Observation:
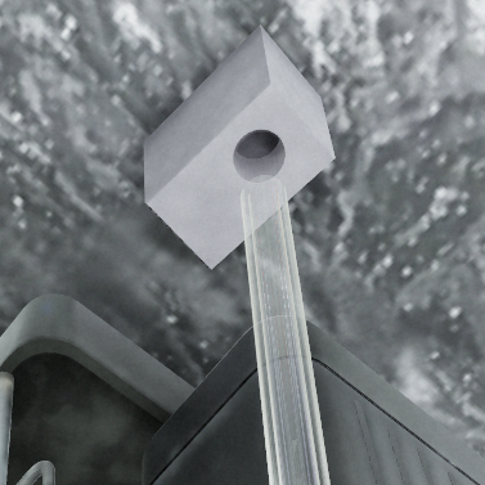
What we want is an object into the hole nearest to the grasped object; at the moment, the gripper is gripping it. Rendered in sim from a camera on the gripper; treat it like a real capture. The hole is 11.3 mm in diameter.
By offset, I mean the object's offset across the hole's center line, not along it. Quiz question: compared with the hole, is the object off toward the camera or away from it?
Away from it
